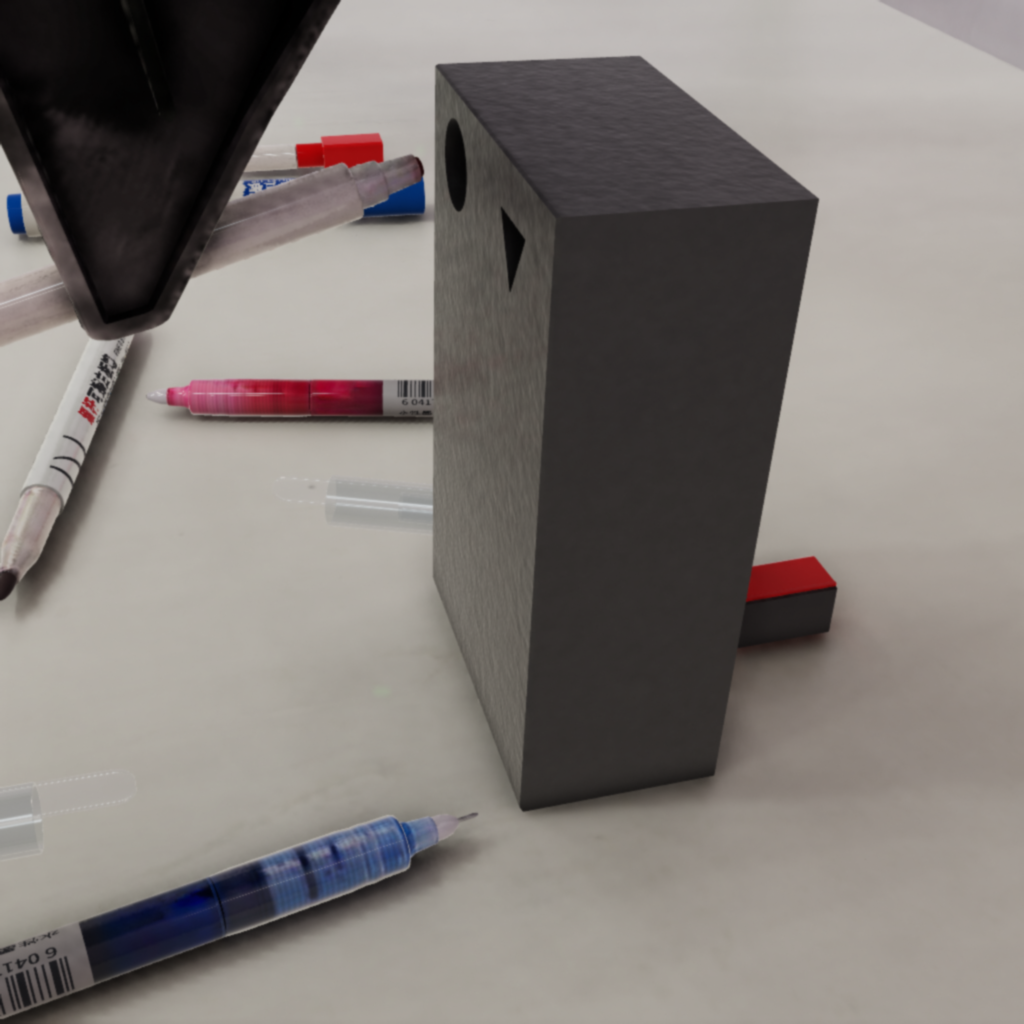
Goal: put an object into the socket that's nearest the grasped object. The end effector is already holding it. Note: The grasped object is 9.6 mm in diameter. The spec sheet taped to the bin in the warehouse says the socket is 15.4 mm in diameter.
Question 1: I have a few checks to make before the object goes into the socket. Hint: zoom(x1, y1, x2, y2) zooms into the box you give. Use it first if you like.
zoom(220, 0, 570, 350)
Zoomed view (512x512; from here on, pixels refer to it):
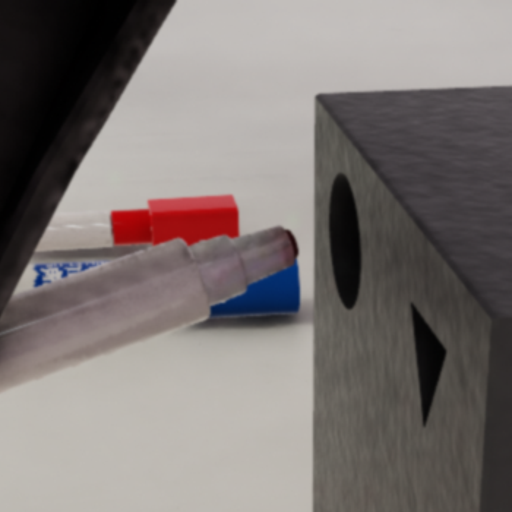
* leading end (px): (295, 242)
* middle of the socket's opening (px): (344, 241)
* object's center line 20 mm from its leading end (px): (133, 299)
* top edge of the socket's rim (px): (339, 172)
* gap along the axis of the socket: 5.8 mm
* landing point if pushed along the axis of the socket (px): (343, 239)
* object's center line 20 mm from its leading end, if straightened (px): (122, 252)
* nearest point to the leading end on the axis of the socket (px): (296, 244)
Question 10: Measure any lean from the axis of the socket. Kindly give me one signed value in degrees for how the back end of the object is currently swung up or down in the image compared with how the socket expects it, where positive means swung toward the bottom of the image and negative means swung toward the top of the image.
+15.1°
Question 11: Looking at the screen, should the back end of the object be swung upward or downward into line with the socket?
upward
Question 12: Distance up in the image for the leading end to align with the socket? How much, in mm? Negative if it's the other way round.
-0.3
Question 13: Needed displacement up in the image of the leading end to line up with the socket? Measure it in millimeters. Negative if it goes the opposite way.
-0.3
